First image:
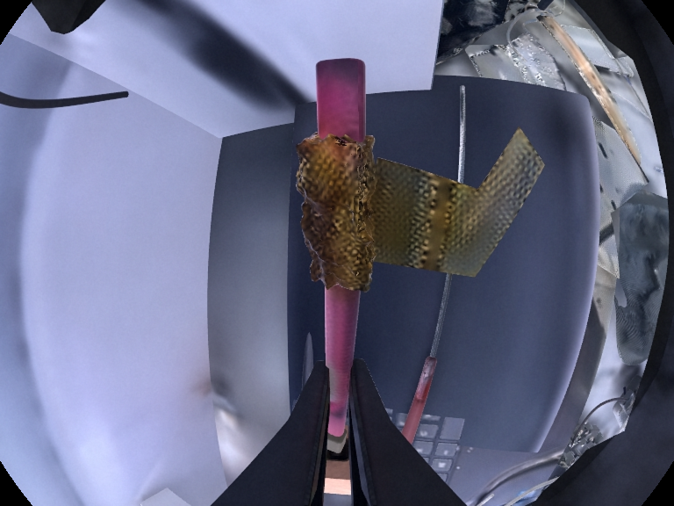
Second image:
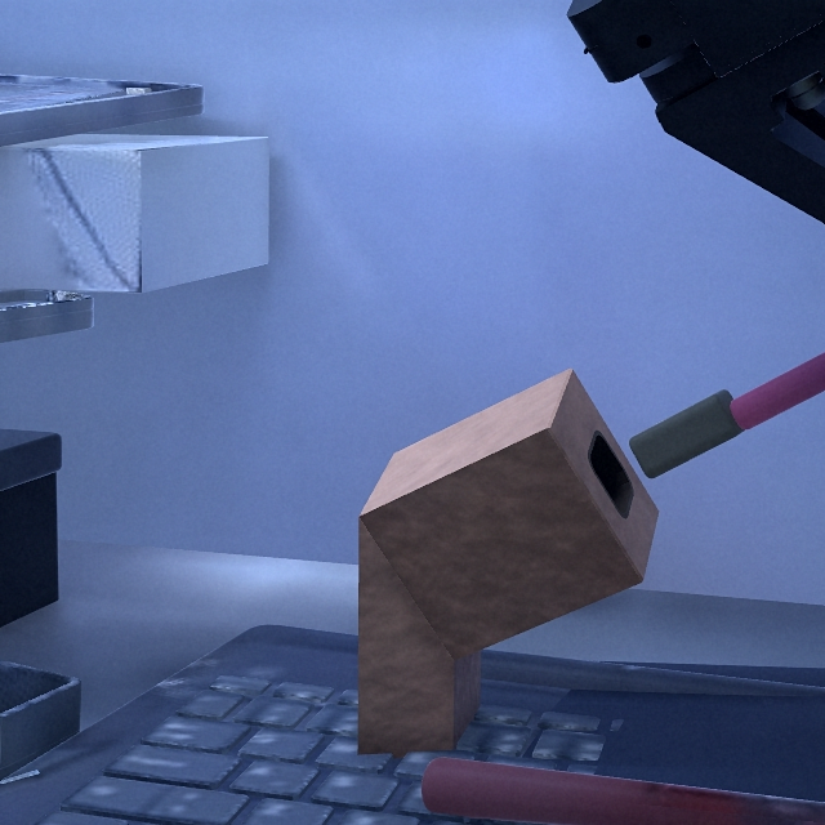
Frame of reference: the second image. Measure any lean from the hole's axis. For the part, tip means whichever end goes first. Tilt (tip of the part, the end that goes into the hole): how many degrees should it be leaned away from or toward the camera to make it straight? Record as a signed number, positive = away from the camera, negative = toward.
-5°

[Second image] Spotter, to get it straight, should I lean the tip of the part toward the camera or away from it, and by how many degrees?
Toward the camera, 5°

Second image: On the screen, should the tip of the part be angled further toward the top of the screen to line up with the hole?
Yes

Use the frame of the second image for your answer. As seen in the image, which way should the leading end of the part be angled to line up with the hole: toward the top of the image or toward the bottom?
top

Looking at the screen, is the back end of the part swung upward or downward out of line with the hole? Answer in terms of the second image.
upward

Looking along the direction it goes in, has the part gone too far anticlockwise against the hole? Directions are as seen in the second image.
No

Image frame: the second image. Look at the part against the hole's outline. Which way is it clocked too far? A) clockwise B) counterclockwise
A

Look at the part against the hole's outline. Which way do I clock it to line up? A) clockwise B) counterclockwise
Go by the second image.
B
